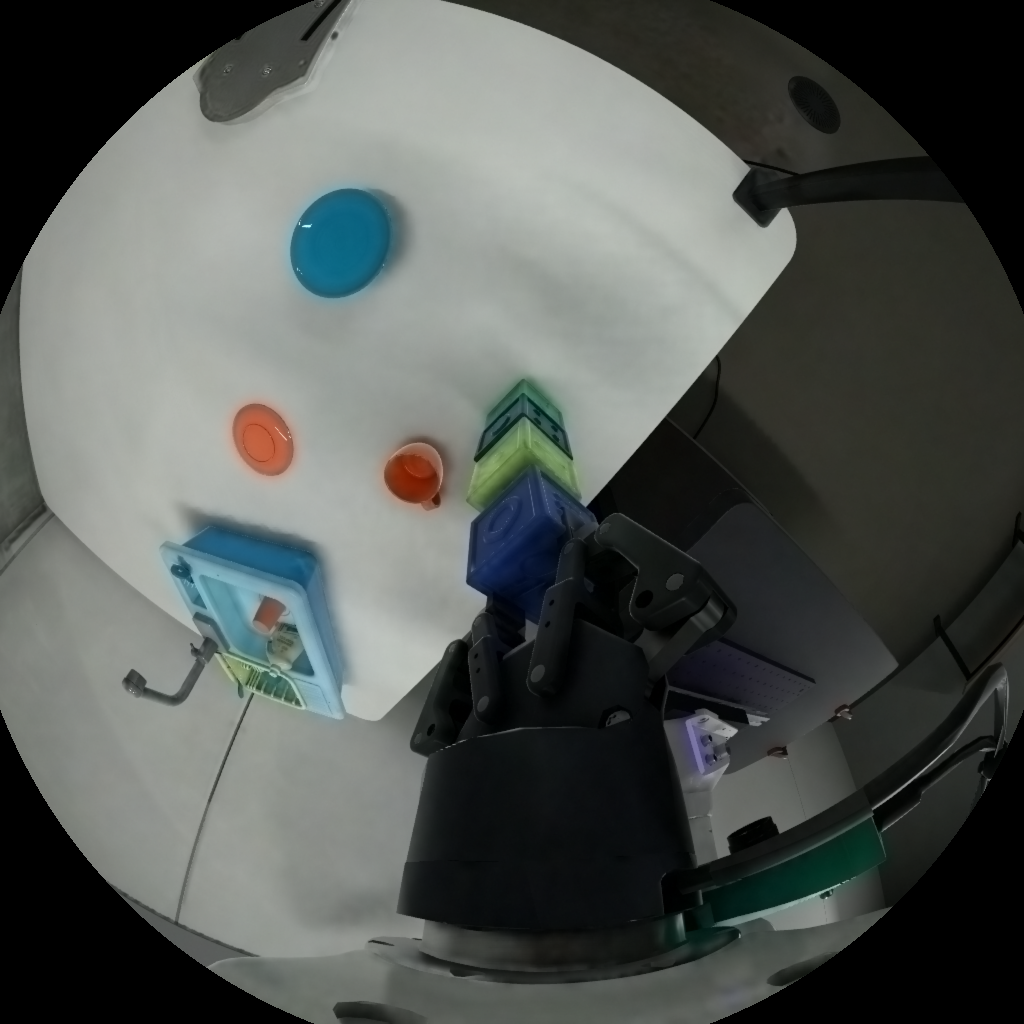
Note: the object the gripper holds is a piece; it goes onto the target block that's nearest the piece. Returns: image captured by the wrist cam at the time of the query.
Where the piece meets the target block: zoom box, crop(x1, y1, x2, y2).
crop(430, 380, 670, 620)
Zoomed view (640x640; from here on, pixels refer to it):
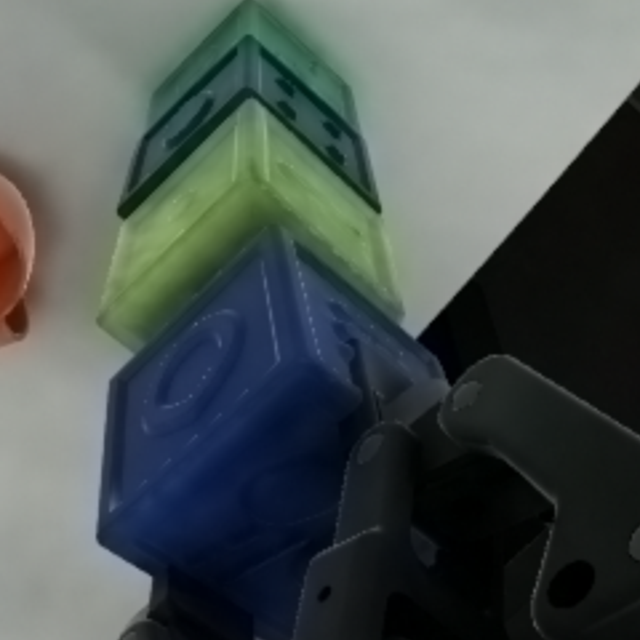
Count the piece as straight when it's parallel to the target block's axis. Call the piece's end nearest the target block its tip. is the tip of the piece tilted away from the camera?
yes
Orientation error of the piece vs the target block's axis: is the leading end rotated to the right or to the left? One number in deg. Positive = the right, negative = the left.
-5
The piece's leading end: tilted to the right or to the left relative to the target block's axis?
Left
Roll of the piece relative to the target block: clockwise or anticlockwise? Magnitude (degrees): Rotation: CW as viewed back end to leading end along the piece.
0°
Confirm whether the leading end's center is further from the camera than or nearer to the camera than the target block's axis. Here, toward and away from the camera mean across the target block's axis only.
Further
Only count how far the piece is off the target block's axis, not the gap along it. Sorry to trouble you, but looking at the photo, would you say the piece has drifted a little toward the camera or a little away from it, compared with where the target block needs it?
away
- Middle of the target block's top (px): (251, 323)
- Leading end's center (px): (275, 369)
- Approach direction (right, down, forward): [0.04, -0.56, 0.83]
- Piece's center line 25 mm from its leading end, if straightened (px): (276, 440)
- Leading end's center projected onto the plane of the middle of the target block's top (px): (274, 328)
